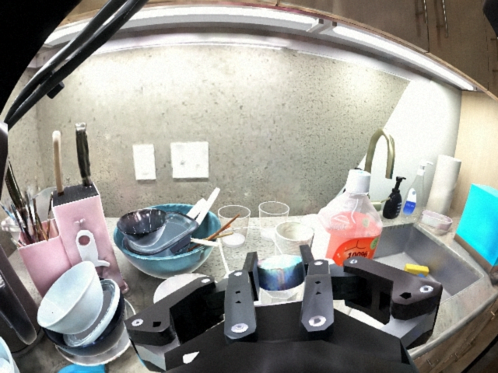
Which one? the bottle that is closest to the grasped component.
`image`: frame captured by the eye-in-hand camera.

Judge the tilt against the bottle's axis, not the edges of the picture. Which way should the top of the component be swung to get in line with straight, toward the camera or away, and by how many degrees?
Toward the camera, 20°
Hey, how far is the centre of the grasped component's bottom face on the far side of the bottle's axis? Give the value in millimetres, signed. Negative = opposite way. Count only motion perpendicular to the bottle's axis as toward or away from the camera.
-3.4
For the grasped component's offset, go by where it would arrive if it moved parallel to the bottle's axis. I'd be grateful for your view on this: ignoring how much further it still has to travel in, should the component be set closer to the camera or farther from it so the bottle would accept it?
farther
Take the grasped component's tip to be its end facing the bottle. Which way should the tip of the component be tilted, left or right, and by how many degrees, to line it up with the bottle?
Left, 14 degrees
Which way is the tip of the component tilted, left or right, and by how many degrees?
Right, 14 degrees
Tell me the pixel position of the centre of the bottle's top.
(279, 286)
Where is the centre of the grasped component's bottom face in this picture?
(281, 281)
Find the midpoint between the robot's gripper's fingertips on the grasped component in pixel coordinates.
(279, 260)
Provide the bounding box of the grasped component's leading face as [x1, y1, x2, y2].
[258, 273, 304, 291]
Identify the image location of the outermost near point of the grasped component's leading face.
(277, 291)
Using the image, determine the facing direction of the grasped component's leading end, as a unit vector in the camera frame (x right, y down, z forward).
[0.14, 0.99, -0.04]
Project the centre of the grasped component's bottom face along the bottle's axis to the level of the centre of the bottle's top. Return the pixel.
(280, 289)
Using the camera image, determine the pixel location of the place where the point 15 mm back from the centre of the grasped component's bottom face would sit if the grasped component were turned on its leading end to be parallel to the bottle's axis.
(284, 265)
